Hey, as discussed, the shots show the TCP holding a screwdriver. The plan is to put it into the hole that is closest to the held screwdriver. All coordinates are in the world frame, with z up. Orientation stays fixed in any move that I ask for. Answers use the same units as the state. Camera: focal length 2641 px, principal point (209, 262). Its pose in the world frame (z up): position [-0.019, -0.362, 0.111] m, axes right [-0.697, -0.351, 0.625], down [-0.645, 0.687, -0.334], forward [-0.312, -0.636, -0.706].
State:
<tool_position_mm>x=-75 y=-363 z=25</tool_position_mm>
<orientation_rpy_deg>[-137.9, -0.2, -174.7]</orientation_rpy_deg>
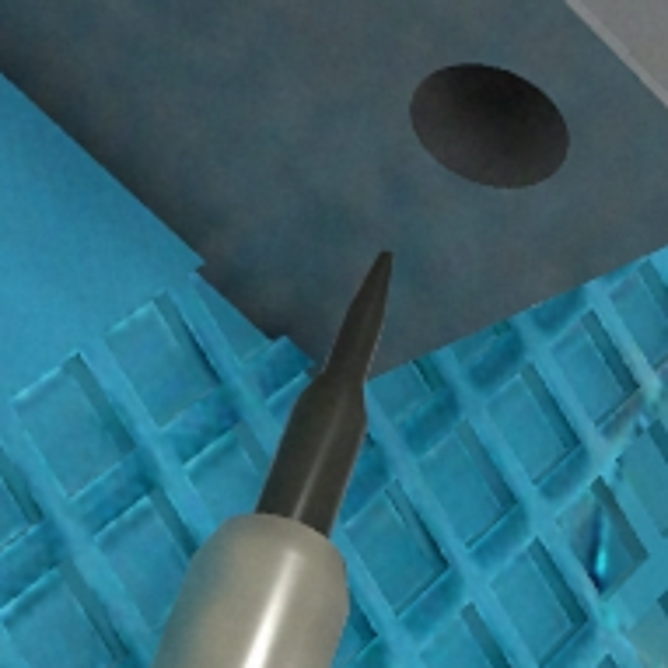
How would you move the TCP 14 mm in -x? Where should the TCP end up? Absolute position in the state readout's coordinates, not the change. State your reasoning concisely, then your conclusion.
Now at x=-75 y=-363 z=25
Move by x=-14 y=0 z=0
x: -75 - 14 = -89
y: -363 + 0 = -363
z: 25 + 0 = 25
Final answer: x=-89 y=-363 z=25
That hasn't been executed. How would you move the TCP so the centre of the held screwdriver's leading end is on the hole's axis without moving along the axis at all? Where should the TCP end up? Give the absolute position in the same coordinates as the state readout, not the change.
x=-76 y=-363 z=28
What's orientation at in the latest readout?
[-137.9, -0.2, -174.7]
